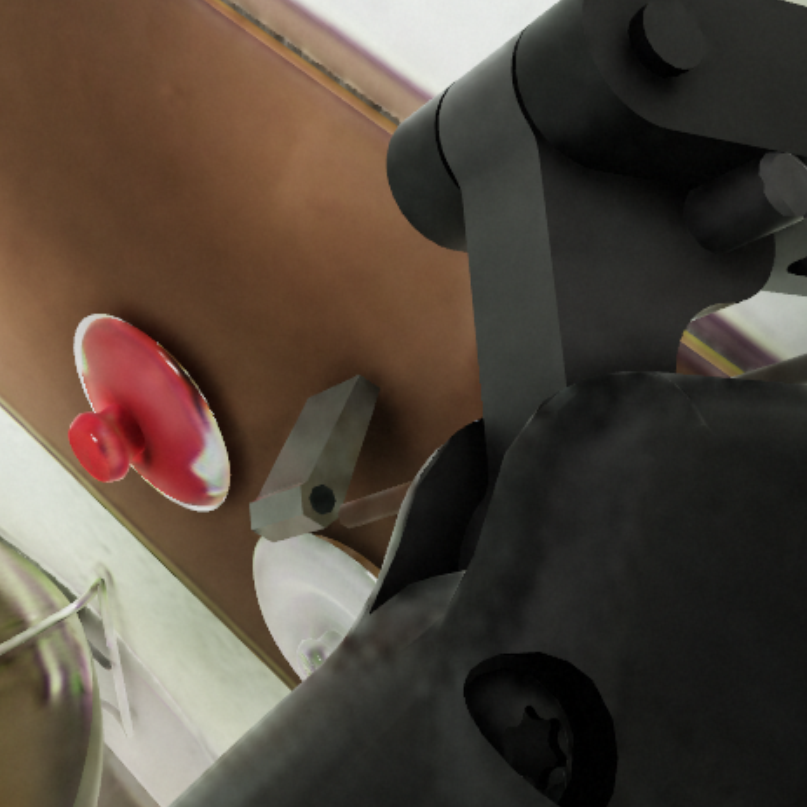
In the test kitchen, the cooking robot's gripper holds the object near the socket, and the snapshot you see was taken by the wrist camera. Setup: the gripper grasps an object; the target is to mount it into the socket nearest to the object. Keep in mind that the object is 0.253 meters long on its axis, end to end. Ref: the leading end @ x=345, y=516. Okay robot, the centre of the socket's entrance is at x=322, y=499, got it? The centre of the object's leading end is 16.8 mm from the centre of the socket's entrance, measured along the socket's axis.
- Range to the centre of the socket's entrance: 34.1 cm
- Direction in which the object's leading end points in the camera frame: [-0.48, 0.34, 0.81]
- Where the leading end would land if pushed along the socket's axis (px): x=312, y=525
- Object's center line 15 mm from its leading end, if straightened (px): x=376, y=507
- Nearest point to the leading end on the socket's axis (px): x=355, y=489
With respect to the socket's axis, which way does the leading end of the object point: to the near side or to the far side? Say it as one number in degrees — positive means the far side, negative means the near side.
0.3
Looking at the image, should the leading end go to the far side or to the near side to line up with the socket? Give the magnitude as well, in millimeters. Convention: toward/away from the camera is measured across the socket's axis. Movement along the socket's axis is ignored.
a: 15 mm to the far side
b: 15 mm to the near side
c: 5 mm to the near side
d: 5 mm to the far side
d
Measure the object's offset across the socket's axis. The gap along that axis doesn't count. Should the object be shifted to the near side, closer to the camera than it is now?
No
